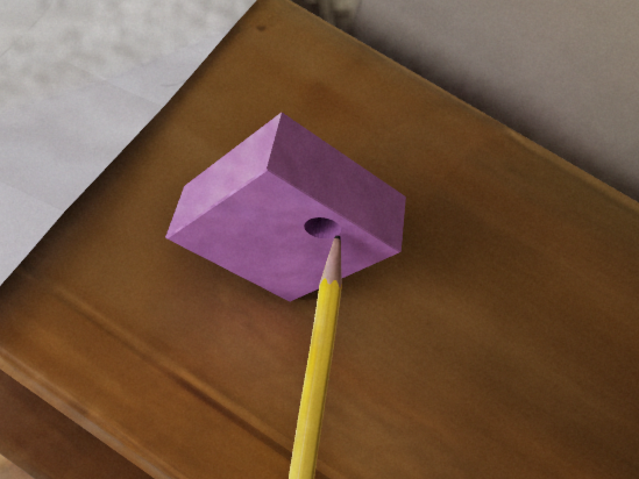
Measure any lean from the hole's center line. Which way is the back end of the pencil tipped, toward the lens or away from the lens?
Away from the lens
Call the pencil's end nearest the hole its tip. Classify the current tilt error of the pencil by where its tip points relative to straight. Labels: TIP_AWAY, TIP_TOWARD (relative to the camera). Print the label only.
TIP_TOWARD
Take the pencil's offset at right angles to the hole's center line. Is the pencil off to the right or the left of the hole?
It's off to the right.
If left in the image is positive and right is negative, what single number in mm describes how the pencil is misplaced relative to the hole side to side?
-5.3 mm
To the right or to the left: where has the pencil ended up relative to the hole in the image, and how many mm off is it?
To the right, 5.3 mm
